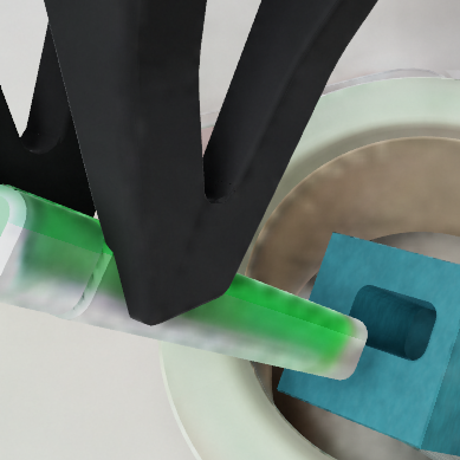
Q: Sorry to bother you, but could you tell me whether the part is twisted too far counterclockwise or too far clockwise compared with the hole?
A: Clockwise
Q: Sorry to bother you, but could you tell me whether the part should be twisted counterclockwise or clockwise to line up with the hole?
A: Counterclockwise
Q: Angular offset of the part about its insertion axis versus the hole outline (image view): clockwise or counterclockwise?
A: clockwise
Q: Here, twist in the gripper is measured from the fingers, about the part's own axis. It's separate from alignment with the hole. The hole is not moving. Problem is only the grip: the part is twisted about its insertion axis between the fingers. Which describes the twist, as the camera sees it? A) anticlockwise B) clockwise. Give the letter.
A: B
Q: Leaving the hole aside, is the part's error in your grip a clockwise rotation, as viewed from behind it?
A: Yes
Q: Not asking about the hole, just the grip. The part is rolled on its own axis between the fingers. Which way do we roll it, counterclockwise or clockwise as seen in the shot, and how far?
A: Counterclockwise, 2°
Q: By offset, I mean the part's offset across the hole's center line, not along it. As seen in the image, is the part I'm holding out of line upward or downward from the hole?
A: downward
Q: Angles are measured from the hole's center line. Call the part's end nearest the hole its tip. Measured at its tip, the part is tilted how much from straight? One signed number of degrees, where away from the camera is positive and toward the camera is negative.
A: +14°
